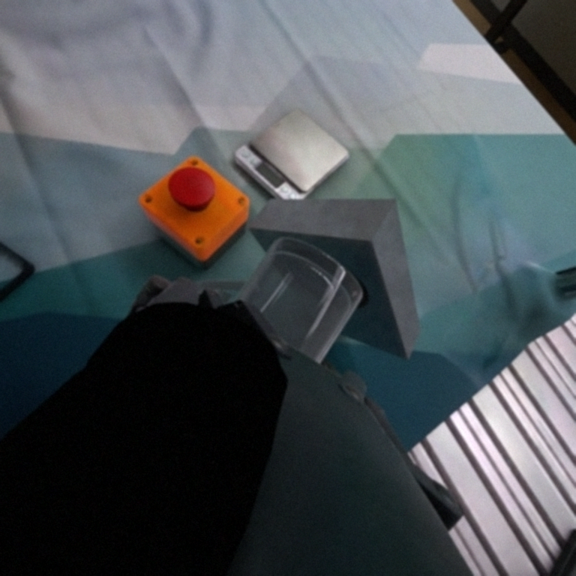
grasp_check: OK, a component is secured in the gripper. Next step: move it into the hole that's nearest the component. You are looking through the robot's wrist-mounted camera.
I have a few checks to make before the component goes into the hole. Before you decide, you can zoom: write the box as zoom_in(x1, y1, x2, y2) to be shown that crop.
zoom_in(220, 120, 460, 360)
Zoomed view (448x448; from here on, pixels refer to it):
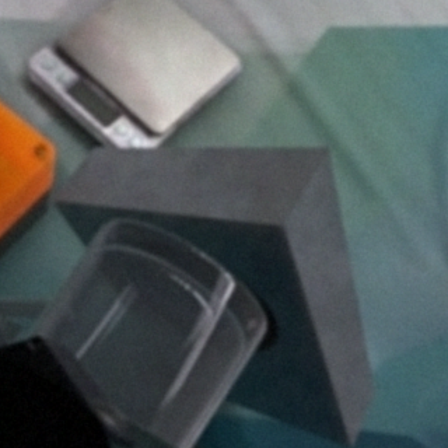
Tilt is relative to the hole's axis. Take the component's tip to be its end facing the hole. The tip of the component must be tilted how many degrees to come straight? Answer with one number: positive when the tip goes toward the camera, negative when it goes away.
-7°
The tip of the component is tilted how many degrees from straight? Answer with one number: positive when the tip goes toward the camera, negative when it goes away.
+7°
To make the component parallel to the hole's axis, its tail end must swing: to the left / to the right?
Right
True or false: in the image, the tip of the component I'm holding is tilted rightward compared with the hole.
True
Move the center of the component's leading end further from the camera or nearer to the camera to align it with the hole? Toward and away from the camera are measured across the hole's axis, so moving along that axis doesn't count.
Further
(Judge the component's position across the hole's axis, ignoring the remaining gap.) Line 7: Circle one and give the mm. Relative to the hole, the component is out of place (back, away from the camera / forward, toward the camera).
Forward, toward the camera, 22.1 mm
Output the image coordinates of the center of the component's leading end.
(181, 281)
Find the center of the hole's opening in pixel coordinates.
(196, 301)
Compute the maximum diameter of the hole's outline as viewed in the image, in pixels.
176
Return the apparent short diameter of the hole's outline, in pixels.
75
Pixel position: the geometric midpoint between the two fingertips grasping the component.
(93, 396)
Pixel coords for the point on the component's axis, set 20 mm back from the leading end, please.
(152, 325)
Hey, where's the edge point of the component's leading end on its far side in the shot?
(169, 305)
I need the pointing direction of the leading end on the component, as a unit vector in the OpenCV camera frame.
[0.55, -0.80, 0.22]
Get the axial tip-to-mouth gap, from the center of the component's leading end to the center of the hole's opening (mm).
6.6
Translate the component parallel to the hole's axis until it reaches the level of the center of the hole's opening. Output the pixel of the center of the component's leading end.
(190, 268)
